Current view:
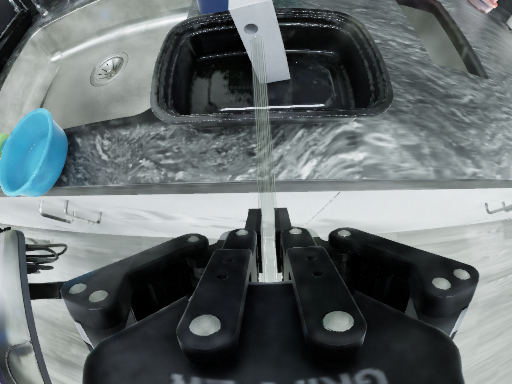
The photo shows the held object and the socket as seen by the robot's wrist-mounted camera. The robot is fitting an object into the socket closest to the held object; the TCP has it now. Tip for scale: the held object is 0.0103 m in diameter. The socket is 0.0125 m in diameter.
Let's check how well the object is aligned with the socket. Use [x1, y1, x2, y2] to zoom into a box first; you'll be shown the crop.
[220, 0, 320, 100]
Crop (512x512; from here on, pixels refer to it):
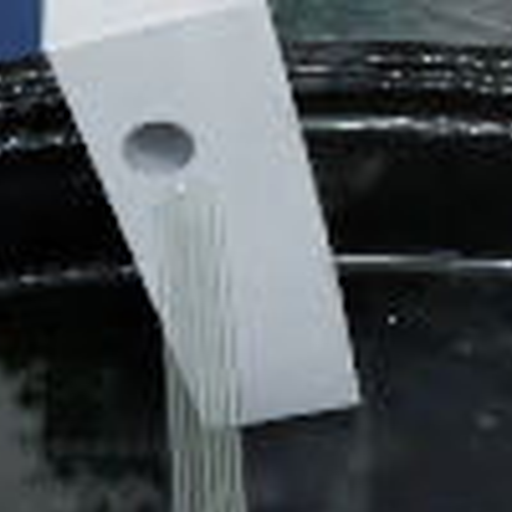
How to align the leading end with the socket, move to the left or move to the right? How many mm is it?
4.1 mm left
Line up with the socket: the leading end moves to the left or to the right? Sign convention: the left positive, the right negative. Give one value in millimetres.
+4.1
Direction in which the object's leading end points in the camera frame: [-0.04, -0.96, 0.28]
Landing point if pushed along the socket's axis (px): (183, 155)
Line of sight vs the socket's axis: 37.0 degrees
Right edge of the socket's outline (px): (195, 146)
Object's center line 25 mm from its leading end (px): (195, 301)
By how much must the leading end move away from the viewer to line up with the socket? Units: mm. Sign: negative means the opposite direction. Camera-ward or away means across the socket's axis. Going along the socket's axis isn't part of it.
-1.9
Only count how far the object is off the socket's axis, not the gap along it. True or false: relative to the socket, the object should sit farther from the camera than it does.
False
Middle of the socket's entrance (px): (158, 149)
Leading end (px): (187, 202)
